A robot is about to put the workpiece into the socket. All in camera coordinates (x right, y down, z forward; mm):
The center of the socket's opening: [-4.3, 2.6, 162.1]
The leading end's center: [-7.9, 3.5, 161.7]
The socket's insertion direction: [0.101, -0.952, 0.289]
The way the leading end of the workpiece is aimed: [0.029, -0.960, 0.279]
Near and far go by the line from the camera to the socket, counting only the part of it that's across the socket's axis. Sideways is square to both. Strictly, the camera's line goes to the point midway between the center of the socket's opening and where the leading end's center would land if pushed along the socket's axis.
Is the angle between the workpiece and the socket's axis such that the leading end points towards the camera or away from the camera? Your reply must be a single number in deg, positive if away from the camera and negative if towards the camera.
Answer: 0
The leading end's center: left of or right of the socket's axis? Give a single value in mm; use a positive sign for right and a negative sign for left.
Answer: -3
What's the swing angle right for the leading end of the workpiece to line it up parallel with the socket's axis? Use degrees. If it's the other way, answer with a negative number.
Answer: +4
